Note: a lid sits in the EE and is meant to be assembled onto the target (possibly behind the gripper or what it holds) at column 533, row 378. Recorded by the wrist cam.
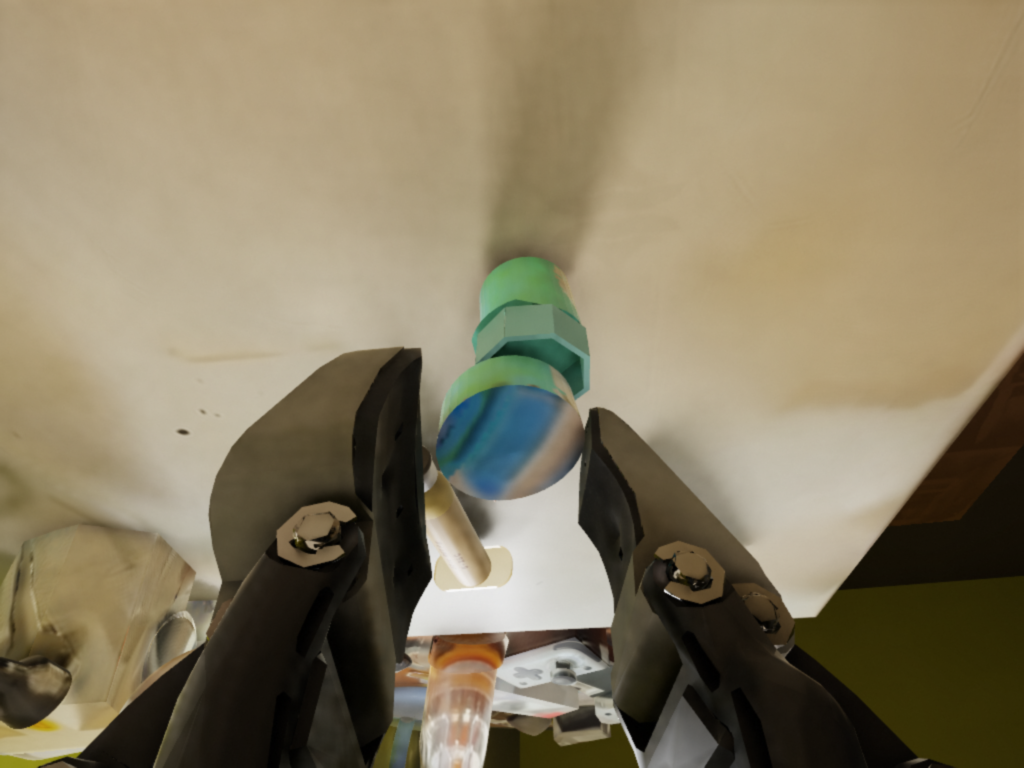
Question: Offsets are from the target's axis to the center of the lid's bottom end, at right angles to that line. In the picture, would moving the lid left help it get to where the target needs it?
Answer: No
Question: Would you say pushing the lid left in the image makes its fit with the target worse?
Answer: Yes
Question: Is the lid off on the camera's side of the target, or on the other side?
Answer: the other side
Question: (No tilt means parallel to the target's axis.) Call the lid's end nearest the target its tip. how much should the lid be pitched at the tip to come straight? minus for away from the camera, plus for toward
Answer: +16°
